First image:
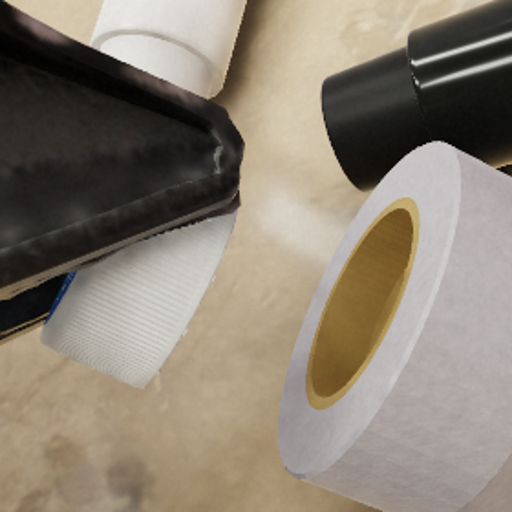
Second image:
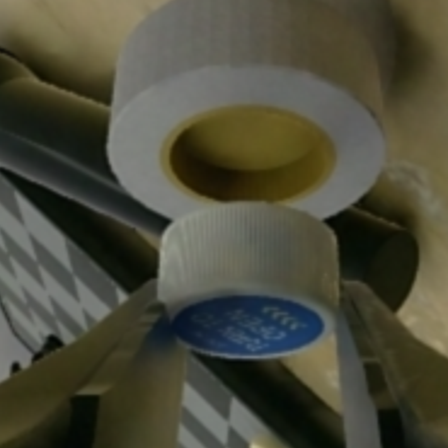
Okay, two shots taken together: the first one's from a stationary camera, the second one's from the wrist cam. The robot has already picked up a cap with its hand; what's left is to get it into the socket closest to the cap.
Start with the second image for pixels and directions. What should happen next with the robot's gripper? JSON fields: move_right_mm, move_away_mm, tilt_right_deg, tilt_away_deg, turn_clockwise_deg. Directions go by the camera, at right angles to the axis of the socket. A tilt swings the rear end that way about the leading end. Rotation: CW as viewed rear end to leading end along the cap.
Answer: {"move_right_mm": -0.2, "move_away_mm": 9.0, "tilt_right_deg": 1, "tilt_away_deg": -2, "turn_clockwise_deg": 0}
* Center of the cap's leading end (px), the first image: (189,289)
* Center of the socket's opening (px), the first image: (360,300)
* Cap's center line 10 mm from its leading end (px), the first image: (124,258)
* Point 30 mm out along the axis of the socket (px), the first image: (179,218)
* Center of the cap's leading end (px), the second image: (249,245)
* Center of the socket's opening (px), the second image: (248,161)
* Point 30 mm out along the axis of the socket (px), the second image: (248,297)
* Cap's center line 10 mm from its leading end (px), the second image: (248,298)
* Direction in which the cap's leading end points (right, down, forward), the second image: [-0.01, -0.85, 0.53]
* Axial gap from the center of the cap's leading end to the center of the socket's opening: 24.6 mm
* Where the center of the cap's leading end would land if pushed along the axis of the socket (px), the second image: (249,133)
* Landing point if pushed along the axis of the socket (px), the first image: (341,355)
